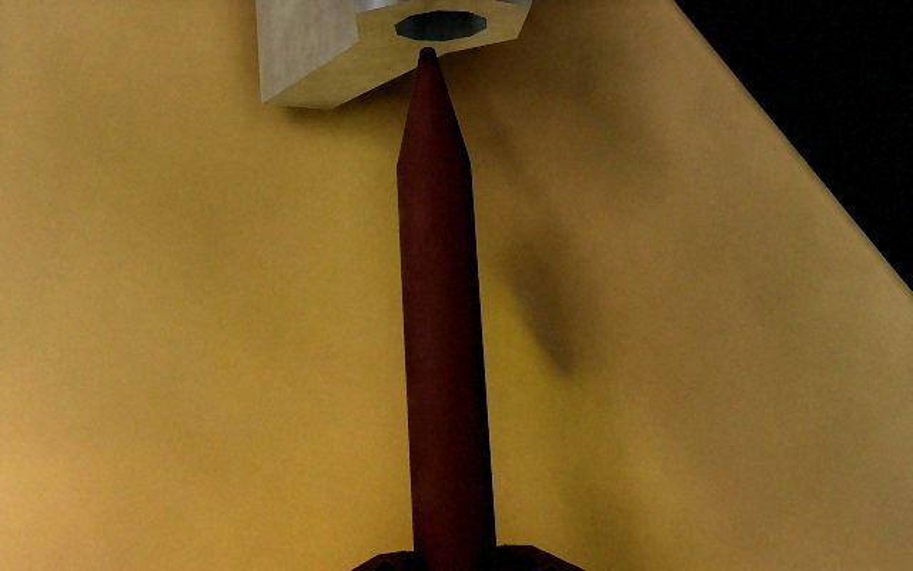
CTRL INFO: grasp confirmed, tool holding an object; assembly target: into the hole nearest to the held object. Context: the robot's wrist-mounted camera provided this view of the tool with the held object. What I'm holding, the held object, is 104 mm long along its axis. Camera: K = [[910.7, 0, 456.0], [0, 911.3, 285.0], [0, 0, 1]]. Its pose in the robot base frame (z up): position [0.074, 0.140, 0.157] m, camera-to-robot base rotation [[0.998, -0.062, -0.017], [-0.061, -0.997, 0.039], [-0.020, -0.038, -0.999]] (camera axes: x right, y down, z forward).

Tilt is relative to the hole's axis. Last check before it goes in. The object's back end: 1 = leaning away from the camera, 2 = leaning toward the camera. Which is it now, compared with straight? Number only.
2
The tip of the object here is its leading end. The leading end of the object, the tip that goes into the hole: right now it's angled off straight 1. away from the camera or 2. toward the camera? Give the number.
1
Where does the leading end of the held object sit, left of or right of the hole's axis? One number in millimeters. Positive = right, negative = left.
-2
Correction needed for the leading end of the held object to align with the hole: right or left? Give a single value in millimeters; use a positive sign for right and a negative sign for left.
2
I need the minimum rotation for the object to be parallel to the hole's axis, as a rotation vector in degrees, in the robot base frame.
[12, 0, 0]
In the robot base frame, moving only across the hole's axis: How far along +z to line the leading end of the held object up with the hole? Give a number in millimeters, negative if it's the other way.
4
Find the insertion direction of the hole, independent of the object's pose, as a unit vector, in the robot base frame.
[0.00, 1.00, 0.00]
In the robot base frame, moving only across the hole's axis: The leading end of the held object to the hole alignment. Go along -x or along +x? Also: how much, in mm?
2 mm +x
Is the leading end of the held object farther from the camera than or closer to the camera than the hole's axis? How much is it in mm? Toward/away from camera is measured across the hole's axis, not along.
5 mm farther
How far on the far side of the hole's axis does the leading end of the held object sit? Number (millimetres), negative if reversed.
5
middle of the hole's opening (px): [441, 26]
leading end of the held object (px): [427, 50]
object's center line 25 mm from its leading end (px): [437, 228]
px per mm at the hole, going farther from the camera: 2.5
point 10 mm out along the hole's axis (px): [445, 103]
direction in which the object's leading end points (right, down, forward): [-0.06, -0.97, 0.25]
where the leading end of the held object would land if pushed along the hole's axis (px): [426, 38]
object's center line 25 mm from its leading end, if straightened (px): [438, 236]
